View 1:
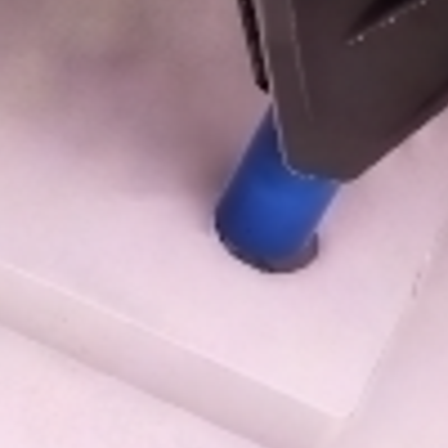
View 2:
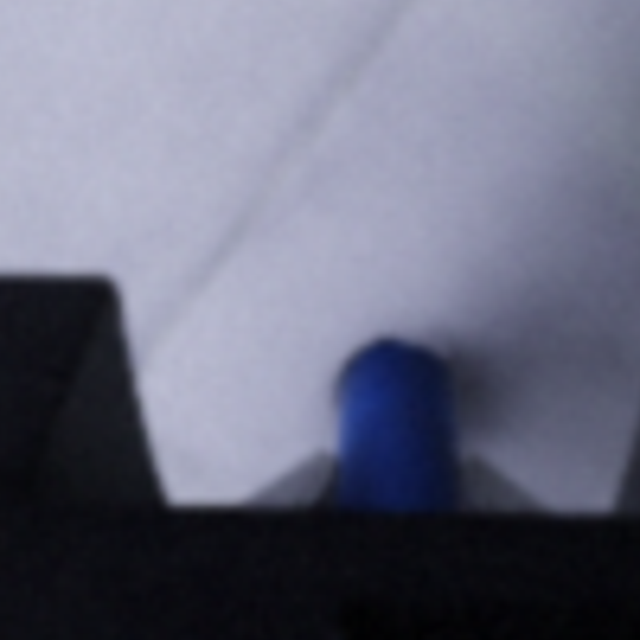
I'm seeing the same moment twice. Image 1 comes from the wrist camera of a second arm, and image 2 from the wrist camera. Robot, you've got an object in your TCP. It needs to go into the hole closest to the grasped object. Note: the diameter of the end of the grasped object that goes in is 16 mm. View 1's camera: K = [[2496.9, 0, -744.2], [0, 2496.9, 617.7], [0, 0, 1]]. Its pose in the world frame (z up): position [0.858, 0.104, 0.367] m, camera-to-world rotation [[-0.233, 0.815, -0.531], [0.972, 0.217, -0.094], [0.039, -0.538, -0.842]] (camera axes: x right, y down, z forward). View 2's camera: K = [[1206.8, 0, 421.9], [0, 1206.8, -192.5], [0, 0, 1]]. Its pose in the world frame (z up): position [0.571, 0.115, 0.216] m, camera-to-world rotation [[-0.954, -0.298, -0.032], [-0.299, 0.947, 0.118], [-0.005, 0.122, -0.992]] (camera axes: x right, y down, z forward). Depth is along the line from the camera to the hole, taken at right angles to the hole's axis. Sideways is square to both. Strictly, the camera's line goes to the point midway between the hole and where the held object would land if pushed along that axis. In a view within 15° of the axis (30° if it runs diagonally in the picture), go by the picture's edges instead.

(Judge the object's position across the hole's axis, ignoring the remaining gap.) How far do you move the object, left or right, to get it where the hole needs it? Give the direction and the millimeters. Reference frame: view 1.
1.6 mm right
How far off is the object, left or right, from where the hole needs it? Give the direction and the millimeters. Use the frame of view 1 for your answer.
1.6 mm left
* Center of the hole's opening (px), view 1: [267, 233]
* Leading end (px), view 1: [261, 224]
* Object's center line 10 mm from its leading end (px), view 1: [285, 182]
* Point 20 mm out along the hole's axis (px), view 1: [315, 150]
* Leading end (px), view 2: [399, 393]
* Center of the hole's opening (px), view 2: [396, 395]
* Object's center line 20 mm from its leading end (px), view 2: [396, 491]
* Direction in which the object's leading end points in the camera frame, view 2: [0.00, -0.13, 0.99]
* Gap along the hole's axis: 1.8 mm
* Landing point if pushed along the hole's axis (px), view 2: [399, 385]
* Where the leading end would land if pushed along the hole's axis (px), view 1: [257, 231]
